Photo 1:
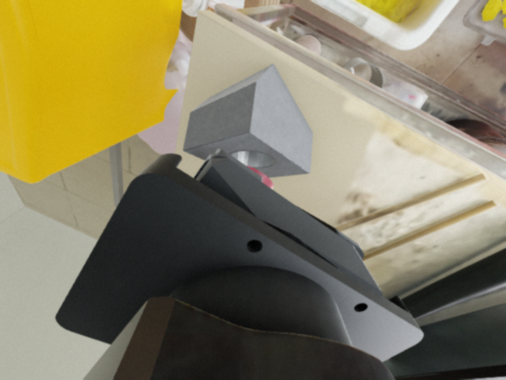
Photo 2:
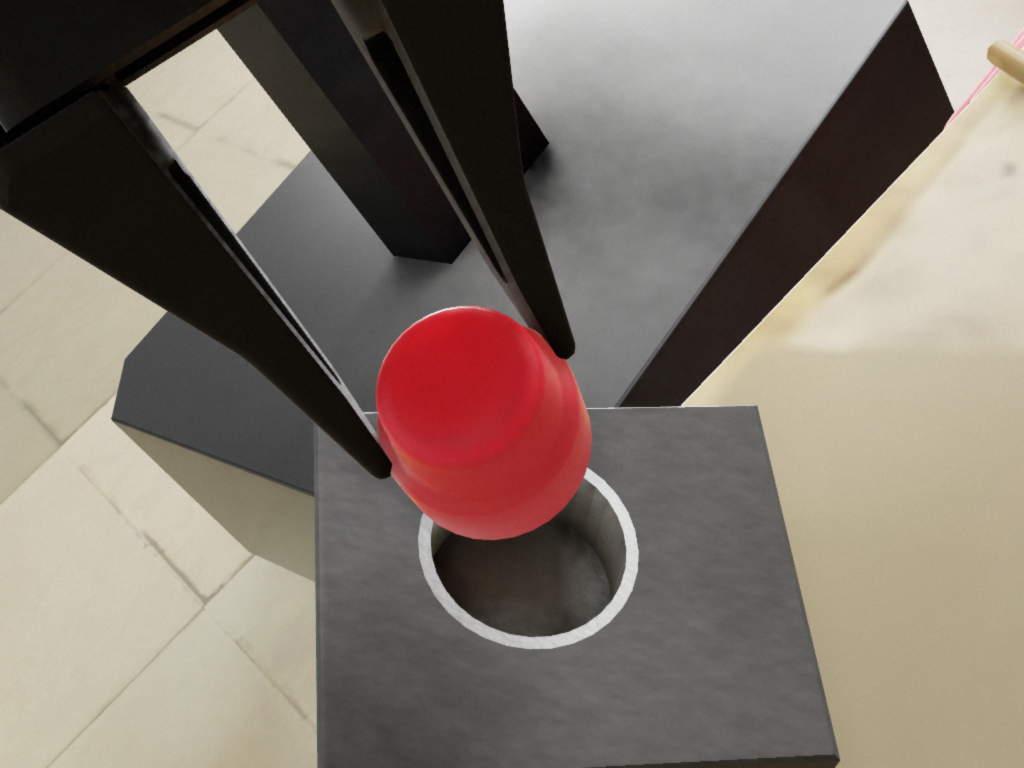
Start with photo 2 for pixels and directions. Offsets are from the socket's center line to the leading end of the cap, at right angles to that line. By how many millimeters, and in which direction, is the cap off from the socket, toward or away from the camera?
8.0 mm away from the camera
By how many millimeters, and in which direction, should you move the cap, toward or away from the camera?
8.0 mm toward the camera
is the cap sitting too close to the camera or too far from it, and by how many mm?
too far from the camera, 8.0 mm
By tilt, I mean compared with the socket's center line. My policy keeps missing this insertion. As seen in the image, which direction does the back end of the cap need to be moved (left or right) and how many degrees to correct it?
Right, 13 degrees
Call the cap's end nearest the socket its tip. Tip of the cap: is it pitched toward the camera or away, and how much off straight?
Away, 17°
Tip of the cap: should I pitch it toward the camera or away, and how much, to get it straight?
Toward, 17°
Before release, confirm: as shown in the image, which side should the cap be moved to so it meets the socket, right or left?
Right
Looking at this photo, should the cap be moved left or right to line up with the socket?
It should be moved right.
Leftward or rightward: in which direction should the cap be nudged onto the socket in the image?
Rightward
